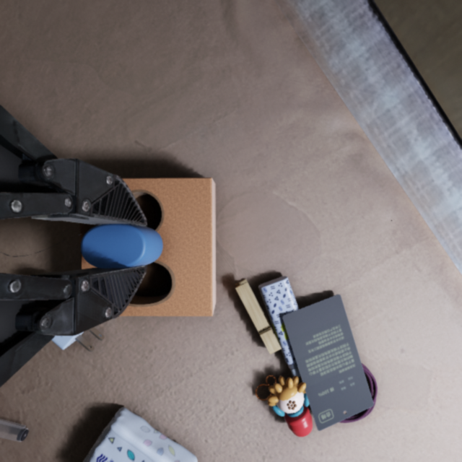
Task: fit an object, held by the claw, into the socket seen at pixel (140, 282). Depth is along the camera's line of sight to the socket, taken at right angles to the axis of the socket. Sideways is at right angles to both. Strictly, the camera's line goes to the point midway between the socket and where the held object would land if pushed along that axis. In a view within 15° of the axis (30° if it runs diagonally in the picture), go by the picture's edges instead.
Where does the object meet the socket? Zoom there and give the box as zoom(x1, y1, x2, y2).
zoom(20, 170, 200, 350)
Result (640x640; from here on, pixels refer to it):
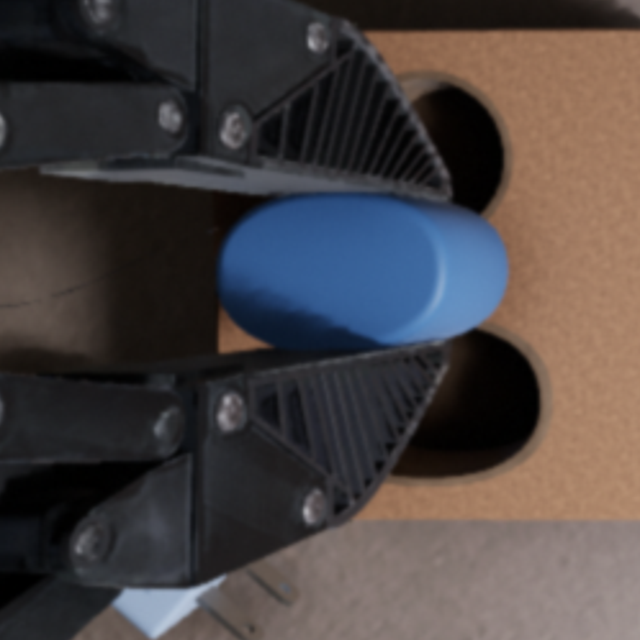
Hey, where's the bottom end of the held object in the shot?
[403, 270]
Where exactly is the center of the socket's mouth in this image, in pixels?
[429, 401]
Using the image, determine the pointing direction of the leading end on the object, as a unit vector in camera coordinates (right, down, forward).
[0.04, 0.05, 1.00]
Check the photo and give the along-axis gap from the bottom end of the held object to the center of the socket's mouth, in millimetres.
4.8 mm
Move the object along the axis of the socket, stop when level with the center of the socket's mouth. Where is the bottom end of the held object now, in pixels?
[411, 268]
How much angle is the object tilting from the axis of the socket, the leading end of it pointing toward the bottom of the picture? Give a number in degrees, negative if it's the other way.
5
